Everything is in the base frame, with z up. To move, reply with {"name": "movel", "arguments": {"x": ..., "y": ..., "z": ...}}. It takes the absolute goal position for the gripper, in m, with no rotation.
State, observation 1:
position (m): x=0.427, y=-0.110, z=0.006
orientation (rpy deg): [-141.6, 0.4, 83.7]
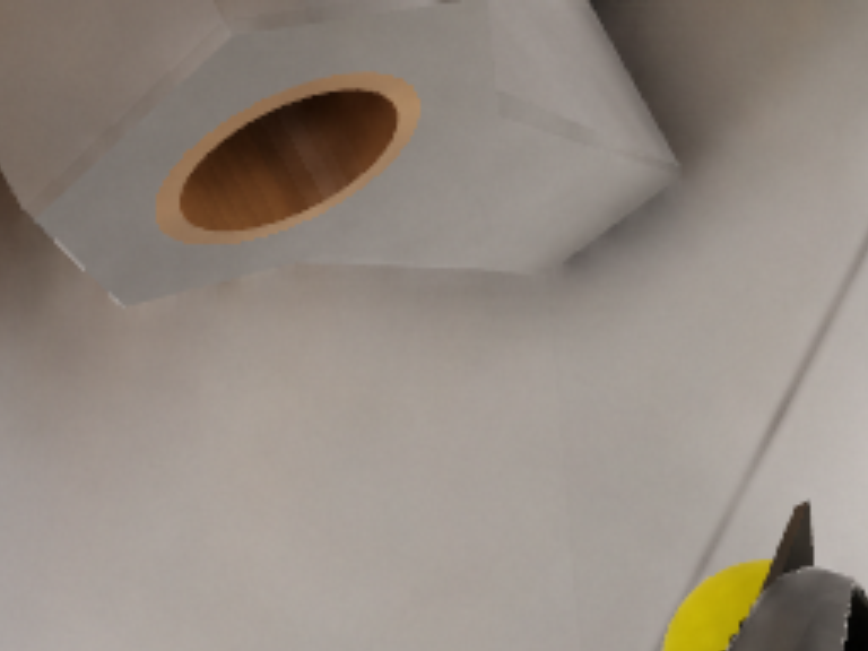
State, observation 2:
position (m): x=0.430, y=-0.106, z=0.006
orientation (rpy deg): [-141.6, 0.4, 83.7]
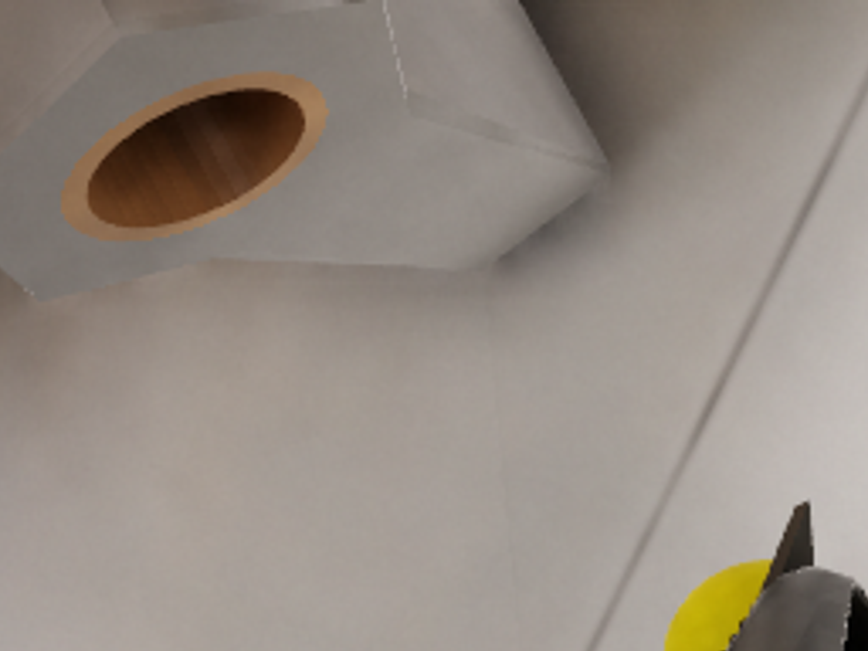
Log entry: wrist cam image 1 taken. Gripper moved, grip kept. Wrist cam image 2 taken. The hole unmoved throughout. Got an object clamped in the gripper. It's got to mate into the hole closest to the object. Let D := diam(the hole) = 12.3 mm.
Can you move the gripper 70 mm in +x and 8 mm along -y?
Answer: {"name": "movel", "arguments": {"x": 0.500, "y": -0.114, "z": 0.006}}
